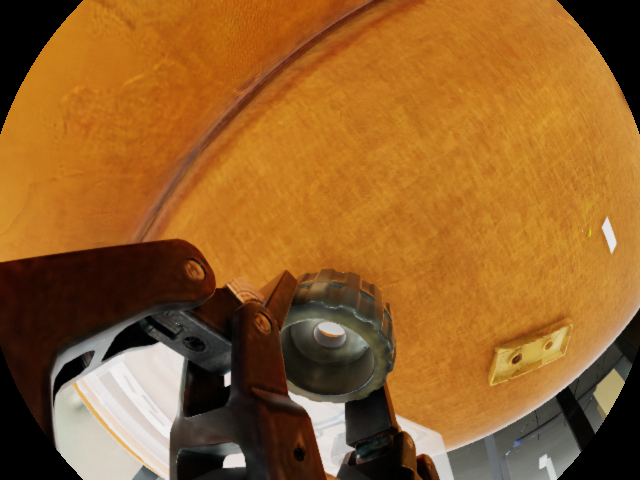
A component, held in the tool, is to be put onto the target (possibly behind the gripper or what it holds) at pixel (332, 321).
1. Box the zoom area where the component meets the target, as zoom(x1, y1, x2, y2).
zoom(240, 210, 420, 390)
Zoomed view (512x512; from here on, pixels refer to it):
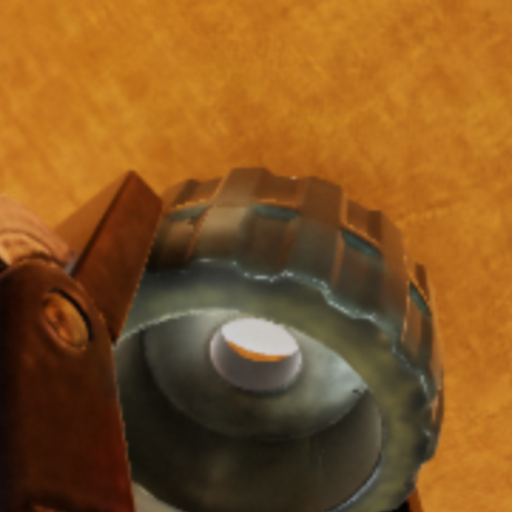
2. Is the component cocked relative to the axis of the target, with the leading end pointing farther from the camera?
Yes
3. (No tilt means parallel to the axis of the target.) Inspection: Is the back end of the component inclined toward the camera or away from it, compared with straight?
The back end is inclined 3° toward the camera.
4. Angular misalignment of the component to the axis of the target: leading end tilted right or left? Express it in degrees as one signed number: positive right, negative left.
-1
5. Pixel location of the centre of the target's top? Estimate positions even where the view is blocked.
(263, 315)
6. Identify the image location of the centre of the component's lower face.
(263, 324)
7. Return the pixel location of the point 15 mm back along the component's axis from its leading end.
(249, 374)
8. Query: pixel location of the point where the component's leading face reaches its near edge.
(308, 171)
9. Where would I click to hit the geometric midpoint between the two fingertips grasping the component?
(236, 356)
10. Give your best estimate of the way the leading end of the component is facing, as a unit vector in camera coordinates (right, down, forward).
[0.19, -0.21, 0.96]
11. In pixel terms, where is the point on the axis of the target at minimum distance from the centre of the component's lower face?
(261, 322)
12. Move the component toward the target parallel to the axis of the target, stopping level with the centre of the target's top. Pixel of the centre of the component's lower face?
(265, 317)
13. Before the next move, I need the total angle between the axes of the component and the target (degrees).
3
